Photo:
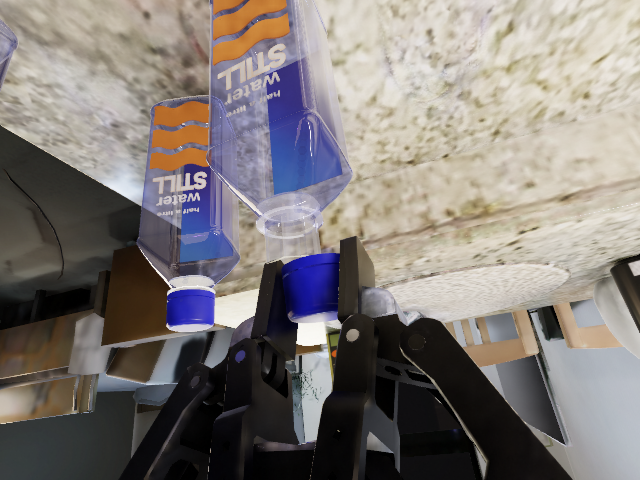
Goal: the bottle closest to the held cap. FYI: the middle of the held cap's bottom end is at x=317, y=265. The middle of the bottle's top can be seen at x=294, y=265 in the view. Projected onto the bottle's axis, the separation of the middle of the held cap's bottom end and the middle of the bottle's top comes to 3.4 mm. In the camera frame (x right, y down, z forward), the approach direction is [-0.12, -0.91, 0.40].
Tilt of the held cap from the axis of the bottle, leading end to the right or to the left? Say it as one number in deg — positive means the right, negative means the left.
-1
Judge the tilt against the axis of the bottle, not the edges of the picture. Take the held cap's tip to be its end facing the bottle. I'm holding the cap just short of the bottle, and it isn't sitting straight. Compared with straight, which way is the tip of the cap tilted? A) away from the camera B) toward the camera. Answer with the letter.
B
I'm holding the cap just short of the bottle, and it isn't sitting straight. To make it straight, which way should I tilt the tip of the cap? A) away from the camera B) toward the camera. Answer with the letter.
A
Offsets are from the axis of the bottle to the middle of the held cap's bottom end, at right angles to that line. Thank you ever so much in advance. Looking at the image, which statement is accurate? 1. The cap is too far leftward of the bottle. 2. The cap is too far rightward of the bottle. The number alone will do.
2
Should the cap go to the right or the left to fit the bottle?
It should go to the left.
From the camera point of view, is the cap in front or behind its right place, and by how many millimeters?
In front, 6.2 mm
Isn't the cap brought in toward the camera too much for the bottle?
Yes
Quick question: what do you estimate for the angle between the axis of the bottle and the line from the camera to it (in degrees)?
70
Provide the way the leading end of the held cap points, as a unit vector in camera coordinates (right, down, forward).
[-0.14, -0.92, 0.35]
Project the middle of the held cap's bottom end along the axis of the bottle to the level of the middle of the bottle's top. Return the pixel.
x=316, y=258
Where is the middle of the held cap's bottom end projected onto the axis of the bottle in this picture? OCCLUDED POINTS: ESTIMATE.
x=294, y=272
